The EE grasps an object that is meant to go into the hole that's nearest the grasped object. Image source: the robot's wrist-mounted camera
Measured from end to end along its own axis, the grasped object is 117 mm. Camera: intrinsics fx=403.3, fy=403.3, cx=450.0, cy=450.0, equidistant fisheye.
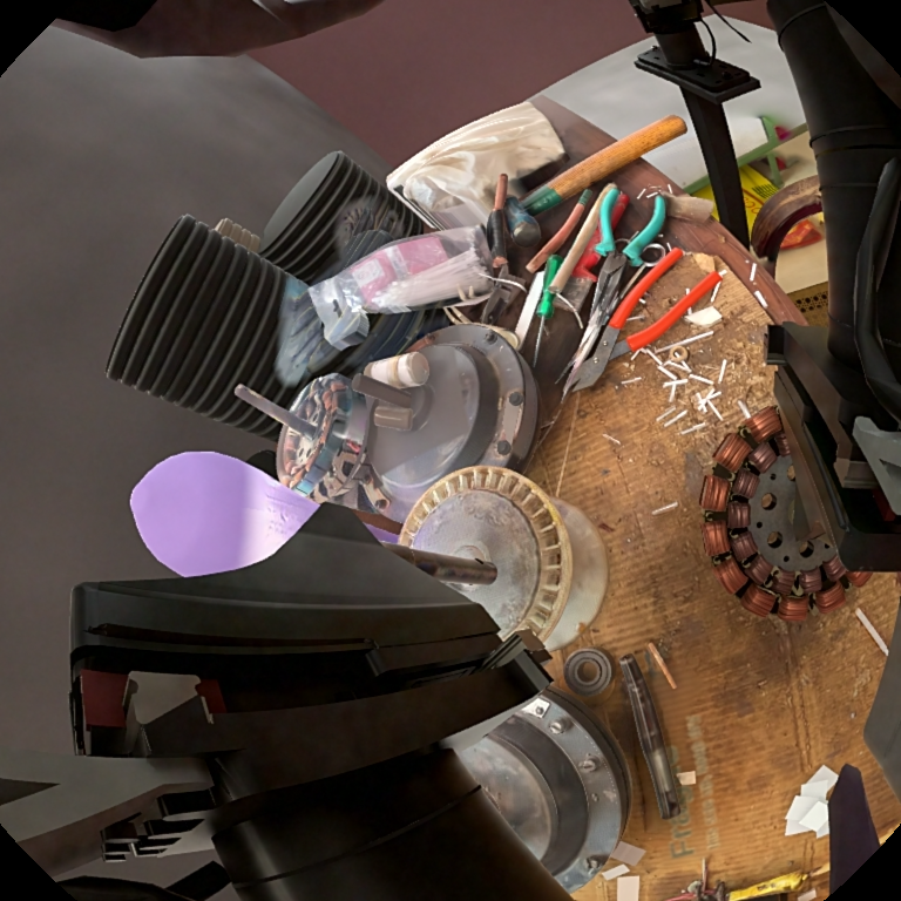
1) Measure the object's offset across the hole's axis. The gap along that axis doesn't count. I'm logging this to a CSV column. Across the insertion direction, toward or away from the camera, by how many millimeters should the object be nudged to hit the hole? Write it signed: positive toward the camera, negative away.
-15.1
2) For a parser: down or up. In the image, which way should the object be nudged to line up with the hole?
up
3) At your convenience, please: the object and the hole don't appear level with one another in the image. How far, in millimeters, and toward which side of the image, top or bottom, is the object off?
Toward the bottom, 2.1 mm
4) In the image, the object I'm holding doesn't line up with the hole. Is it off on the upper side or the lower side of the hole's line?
lower
